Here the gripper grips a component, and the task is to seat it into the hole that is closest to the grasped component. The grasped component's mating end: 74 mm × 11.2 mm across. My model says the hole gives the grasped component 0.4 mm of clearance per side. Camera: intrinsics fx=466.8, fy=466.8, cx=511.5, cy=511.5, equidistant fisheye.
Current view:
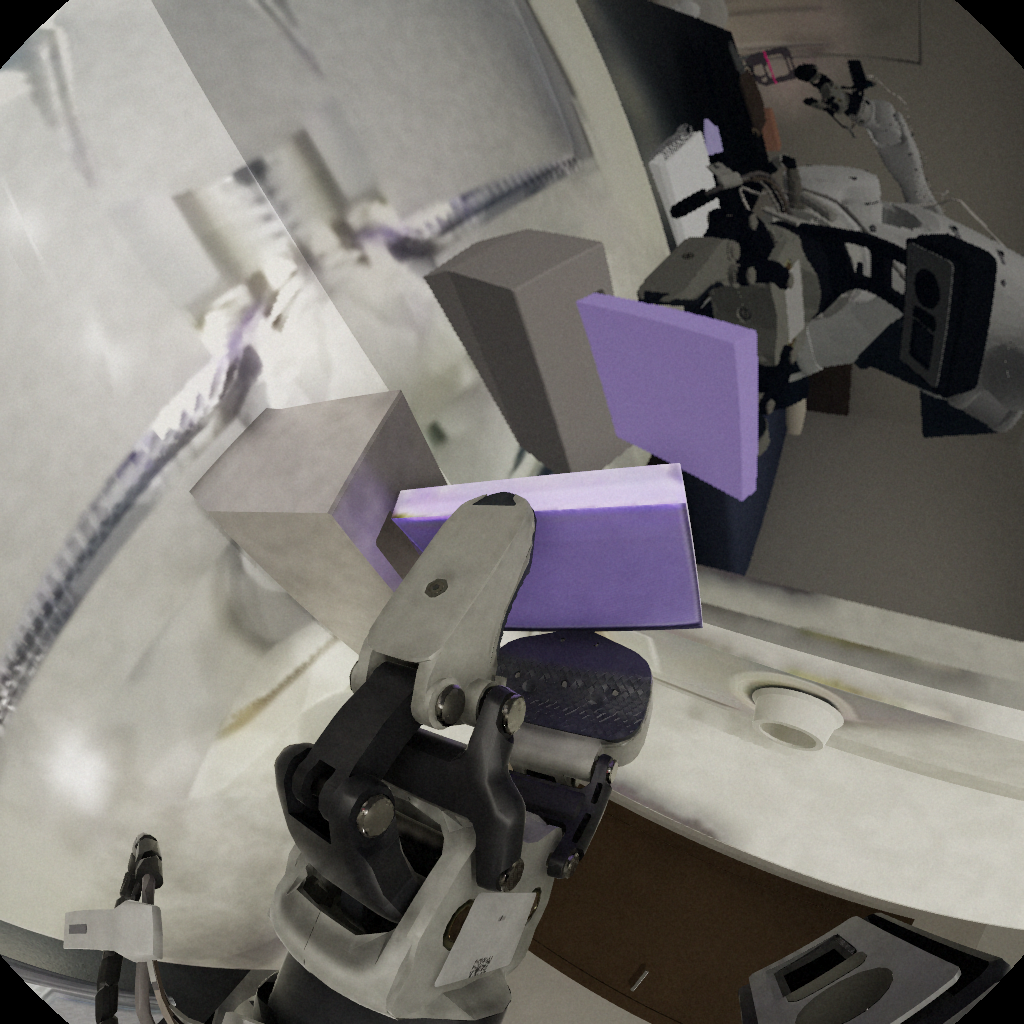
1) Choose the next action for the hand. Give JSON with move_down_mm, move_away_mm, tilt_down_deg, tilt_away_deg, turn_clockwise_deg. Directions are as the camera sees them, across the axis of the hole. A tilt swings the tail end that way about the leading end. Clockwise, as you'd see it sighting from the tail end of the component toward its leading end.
{"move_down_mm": 8.3, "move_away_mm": -1.7, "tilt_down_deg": 4, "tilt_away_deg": 7, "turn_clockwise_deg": 2}
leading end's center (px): (454, 571)
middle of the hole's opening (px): (431, 594)
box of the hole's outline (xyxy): [379, 510, 468, 652]
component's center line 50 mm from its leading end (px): (598, 566)
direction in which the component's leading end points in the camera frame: [-0.90, 0.08, 0.43]
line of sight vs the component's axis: 57.3 deg
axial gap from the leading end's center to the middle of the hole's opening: 7.3 mm
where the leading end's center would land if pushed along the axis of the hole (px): (435, 570)
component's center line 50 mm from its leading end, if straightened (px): (602, 579)
